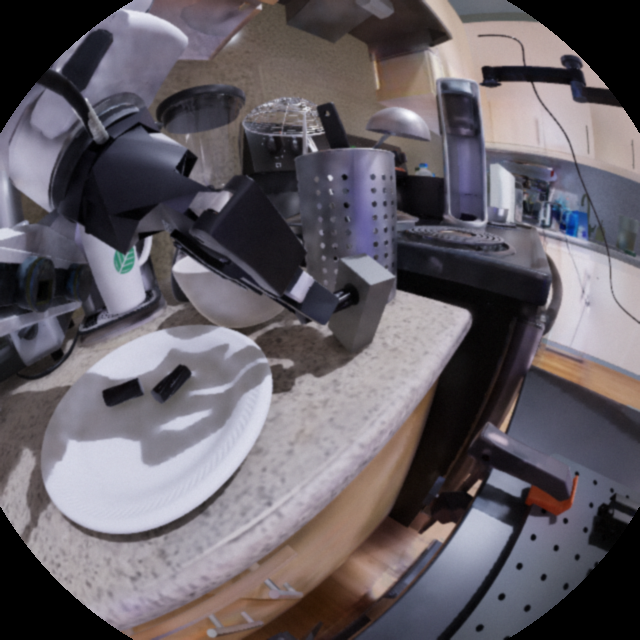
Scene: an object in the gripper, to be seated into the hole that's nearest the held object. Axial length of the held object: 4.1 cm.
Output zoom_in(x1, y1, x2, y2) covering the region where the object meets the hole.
zoom_in(280, 240, 380, 340)
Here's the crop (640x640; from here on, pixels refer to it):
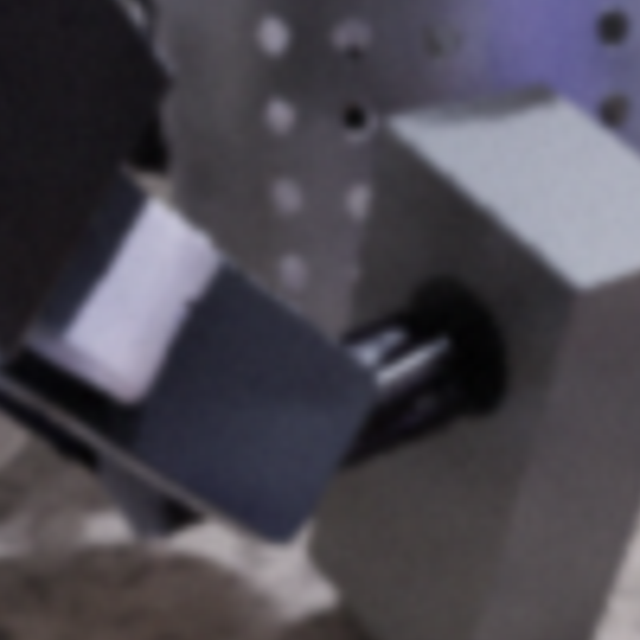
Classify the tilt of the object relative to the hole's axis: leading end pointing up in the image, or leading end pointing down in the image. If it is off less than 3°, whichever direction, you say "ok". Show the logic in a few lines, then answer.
Leading end at (425, 371)
30 mm back along its center line: (210, 446)
If it were straight, that would be at (210, 446)
The difference has a component of 0.3 px up in the image
At about 9.1 px/mm, that's 0.3 / 9.1 = 0.0 mm
Its rear end leans asin(0.0 / 30) = 0° that way
=> ok
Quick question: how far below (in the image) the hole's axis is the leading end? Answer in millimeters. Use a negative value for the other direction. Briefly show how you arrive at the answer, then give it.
Leading end at (425, 371), hole at (457, 347)
Gap along the axis ≈ 4.3 mm
Pushed straight in, it lands at (453, 361)
Its miss has a component of 12.4 px down in the image
Scale that way ≈ 8.36 px/mm
Offset = 12.4 / 8.36 = 1.5 mm
=> 1.5
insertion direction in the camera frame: [0.84, -0.32, 0.44]
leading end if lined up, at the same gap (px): (428, 356)
